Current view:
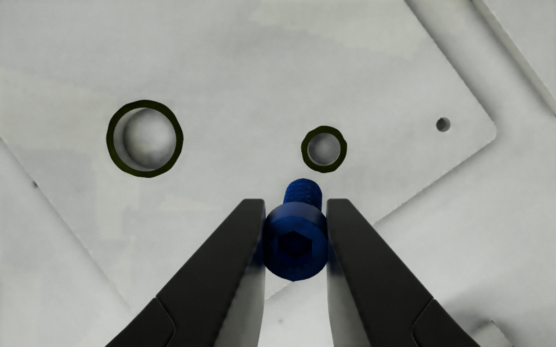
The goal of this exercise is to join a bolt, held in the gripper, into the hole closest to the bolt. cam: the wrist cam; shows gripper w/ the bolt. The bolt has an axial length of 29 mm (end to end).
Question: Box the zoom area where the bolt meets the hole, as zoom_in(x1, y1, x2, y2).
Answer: zoom_in(230, 90, 380, 240)
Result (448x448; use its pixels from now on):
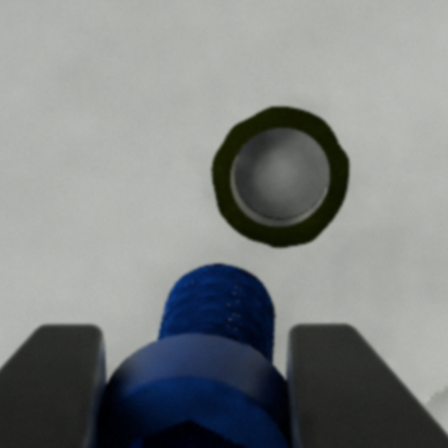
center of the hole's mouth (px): (280, 177)
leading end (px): (220, 312)
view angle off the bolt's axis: 21°
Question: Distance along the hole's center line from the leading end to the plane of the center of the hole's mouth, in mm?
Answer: Hard to tell from nearly end-on: about 14 to 30 mm. A look from the side would help.
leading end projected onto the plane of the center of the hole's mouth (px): (235, 271)
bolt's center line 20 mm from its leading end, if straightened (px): (204, 356)
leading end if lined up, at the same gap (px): (274, 200)
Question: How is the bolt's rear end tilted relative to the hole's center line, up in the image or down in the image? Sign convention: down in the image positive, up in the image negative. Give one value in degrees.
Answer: 12
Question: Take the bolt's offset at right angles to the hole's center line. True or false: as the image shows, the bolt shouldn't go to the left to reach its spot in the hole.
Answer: True
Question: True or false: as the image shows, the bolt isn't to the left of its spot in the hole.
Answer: False
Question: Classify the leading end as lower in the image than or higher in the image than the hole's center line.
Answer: lower
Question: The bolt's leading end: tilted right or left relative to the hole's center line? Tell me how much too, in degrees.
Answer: right, 1°
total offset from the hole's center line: 9.4 mm
